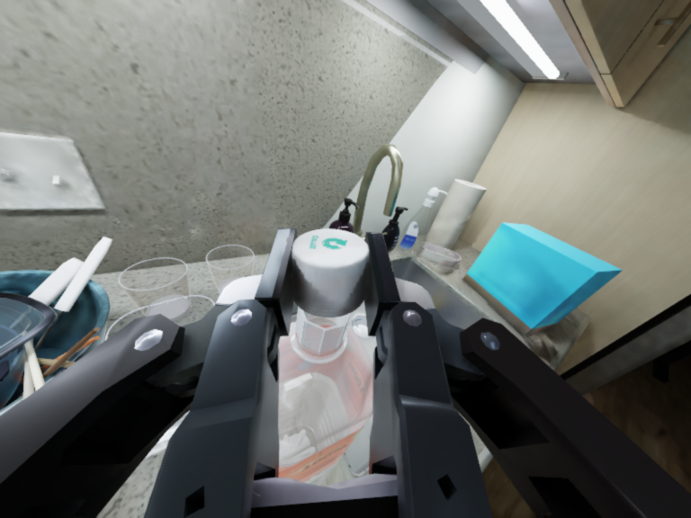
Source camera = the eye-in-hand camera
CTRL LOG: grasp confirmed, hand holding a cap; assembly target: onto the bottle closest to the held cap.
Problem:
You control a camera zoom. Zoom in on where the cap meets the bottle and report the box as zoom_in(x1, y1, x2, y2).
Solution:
zoom_in(250, 210, 400, 360)
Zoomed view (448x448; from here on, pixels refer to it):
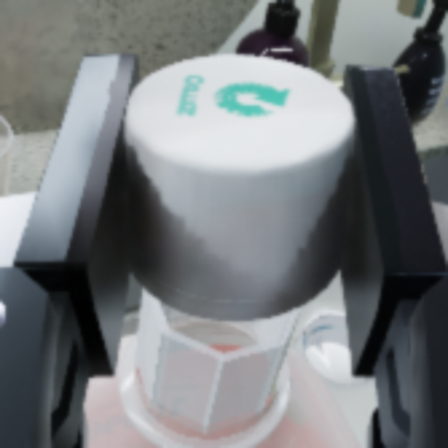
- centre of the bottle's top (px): (226, 292)
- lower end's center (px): (236, 237)
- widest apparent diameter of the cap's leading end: 220 px
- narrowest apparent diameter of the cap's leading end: 151 px
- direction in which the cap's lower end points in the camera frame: [-0.08, 0.83, 0.56]
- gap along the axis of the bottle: 15.8 mm
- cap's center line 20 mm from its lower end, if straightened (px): (262, 127)
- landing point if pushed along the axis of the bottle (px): (220, 306)

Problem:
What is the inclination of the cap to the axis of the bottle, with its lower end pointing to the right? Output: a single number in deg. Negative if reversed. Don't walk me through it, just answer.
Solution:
8

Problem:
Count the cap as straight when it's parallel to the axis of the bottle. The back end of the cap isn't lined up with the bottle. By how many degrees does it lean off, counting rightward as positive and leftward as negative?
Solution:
-8°

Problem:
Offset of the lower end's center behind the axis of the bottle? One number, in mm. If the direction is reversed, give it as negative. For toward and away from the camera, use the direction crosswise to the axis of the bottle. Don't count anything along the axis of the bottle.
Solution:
-3.4

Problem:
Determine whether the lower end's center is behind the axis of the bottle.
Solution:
no
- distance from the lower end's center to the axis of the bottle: 3.4 mm
